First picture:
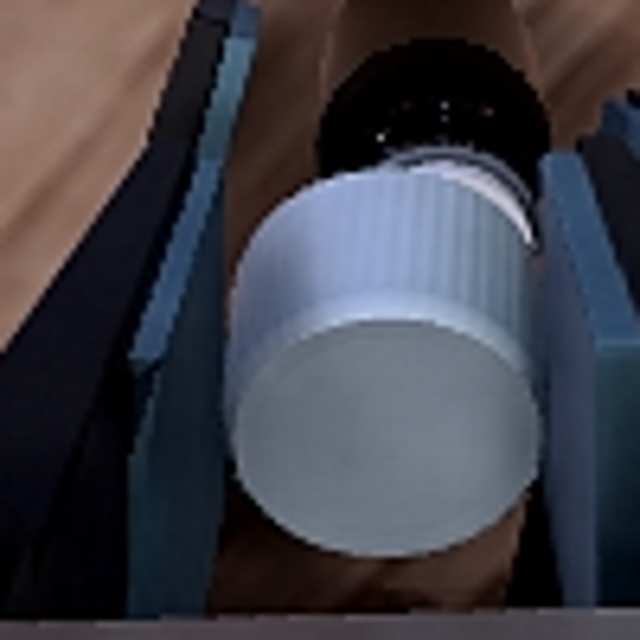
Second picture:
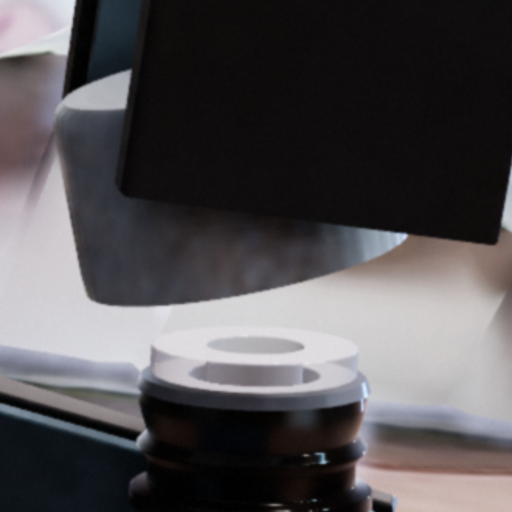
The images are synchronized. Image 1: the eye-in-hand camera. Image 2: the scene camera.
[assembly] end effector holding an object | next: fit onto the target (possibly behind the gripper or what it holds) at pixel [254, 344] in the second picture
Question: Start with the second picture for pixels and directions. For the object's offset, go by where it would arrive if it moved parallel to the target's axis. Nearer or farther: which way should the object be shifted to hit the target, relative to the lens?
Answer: Nearer

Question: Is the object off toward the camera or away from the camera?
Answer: away from the camera

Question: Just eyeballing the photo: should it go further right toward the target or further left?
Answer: It should go further right.

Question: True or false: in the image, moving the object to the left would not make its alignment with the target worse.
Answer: False

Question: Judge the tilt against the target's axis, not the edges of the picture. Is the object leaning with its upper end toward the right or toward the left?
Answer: Its upper end is leaning toward the left.

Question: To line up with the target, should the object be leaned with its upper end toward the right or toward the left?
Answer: Its upper end should be leaned toward the right.
